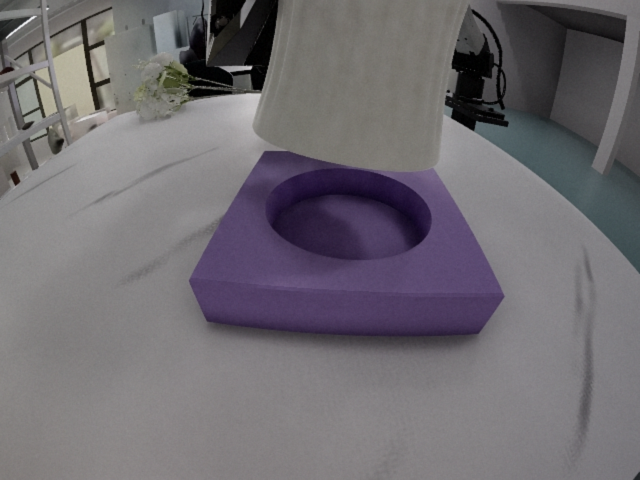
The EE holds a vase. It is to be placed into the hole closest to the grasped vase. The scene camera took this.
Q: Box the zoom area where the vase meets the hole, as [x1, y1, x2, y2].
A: [110, 20, 480, 390]
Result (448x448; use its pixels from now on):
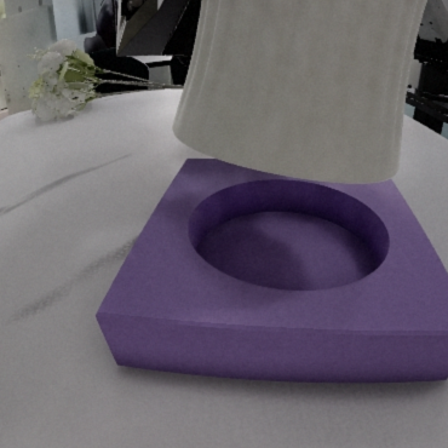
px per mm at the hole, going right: 2.5
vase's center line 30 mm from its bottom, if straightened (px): (292, 53)
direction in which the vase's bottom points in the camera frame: [-0.14, 0.80, 0.59]
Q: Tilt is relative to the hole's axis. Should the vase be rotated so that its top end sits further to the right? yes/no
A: no
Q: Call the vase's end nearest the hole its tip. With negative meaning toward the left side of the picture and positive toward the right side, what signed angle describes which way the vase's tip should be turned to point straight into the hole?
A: +6°
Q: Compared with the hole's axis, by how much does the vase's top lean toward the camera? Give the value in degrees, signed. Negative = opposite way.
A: -3
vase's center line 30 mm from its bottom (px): (302, 54)
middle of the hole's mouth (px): (289, 221)
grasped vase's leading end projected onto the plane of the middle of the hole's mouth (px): (281, 223)
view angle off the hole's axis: 59°
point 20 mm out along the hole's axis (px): (293, 175)
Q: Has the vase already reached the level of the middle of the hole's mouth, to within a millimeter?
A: no
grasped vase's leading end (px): (287, 138)
